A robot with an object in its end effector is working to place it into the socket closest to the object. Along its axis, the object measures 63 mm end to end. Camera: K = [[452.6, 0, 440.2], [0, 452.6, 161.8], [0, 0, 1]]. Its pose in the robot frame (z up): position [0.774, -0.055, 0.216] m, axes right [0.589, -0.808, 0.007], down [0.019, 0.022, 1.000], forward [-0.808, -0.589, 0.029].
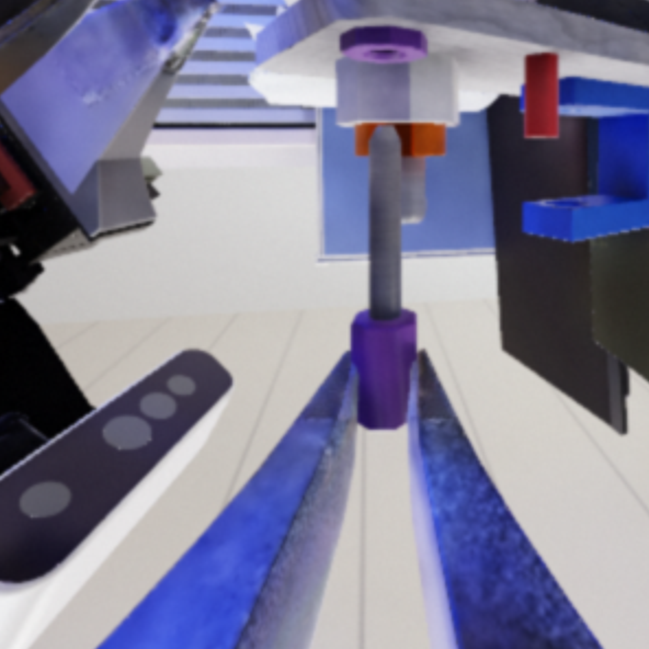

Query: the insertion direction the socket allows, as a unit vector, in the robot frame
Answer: [0.00, 0.00, -1.00]
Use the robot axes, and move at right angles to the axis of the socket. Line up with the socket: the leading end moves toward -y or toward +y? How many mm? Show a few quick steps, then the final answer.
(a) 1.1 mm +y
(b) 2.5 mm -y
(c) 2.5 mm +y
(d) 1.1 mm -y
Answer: Move to the right ≈ 0.1 mm, along [0.49, -0.87, 0.00]
Move away from the viewer ≈ 2.1 mm, along [-0.87, -0.49, 0.00]
y: 0.1 × -0.87 + 2.1 × -0.49 = -1.1 mm
Answer: d
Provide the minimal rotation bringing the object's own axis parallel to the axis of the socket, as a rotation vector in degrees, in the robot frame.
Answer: [1, -1, 0]
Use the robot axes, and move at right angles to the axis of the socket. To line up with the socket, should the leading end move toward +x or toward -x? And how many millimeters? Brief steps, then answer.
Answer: Move to the right ≈ 0.1 mm, along [0.49, -0.87, 0.00]
Move away from the viewer ≈ 2.1 mm, along [-0.87, -0.49, 0.00]
x: 0.1 × 0.49 + 2.1 × -0.87 = -1.8 mm
Answer: 1.8 mm -x
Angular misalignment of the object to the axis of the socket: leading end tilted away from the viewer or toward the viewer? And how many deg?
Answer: 1° away
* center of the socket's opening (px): (384, 55)
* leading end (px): (385, 126)
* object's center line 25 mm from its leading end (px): (384, 240)
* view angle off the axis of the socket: 78°
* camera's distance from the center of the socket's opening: 10.4 cm
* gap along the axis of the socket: 15.9 mm
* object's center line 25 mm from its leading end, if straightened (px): (386, 239)
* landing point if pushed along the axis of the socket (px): (384, 53)
